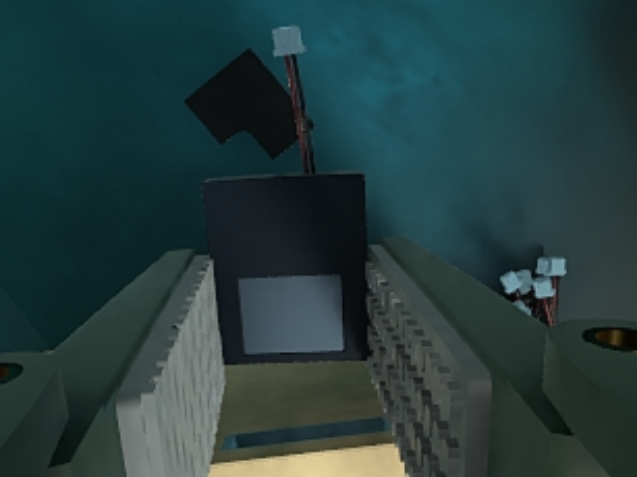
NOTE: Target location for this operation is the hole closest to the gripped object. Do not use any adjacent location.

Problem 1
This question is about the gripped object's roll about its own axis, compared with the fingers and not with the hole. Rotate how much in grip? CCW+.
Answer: +5°
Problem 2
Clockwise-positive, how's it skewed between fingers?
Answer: +5°
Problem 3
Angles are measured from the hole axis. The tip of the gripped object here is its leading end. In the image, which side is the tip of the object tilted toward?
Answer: Left
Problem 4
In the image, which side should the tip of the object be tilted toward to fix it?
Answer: Right
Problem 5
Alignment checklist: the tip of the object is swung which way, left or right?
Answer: left
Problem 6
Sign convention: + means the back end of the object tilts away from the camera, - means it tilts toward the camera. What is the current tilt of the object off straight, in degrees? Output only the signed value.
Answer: -4
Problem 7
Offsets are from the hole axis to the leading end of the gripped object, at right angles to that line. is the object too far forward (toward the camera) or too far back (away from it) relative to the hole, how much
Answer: too far back, 2.9 mm
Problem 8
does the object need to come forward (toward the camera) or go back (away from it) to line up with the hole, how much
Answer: forward, 2.9 mm
